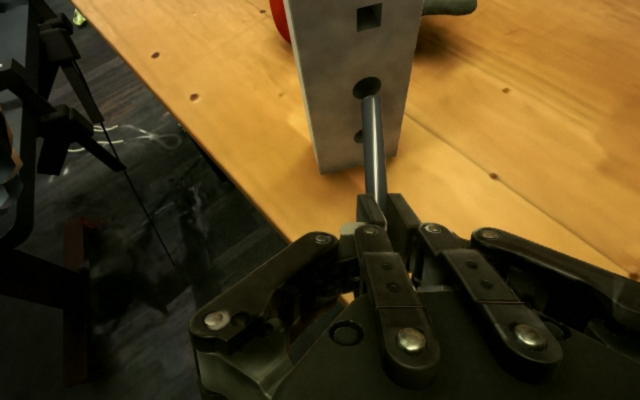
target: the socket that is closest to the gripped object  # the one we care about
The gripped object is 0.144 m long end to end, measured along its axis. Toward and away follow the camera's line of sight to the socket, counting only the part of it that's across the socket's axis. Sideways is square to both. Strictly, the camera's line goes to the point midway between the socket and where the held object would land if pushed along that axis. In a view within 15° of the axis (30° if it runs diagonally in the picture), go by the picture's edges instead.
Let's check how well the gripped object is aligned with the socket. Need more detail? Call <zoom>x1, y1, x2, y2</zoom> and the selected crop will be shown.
<zoom>300, 70, 430, 200</zoom>
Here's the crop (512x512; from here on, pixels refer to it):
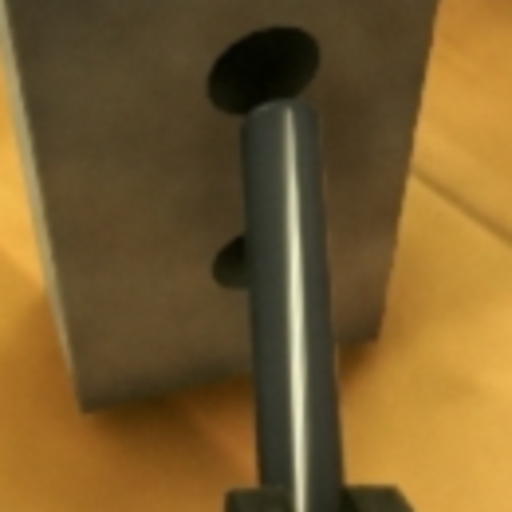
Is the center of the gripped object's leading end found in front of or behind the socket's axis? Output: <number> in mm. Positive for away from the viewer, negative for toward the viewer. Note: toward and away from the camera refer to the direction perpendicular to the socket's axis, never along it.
-3.6
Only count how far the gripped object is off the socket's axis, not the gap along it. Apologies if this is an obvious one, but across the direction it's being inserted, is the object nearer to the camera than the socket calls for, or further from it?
nearer
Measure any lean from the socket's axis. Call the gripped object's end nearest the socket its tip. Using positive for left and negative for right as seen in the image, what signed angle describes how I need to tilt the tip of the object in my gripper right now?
16°
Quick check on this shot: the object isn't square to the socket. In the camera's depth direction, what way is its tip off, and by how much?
Toward the camera, 9°
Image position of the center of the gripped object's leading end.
[280, 113]
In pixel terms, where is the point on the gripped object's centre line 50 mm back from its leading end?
[302, 455]
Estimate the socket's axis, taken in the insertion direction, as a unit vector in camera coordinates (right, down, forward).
[-0.23, -0.86, 0.46]
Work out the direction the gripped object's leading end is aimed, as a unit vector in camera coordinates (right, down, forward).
[-0.02, -0.97, 0.25]
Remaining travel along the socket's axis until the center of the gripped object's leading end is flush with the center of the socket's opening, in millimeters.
11.3 mm
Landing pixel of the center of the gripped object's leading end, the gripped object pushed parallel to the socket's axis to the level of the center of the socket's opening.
[257, 56]
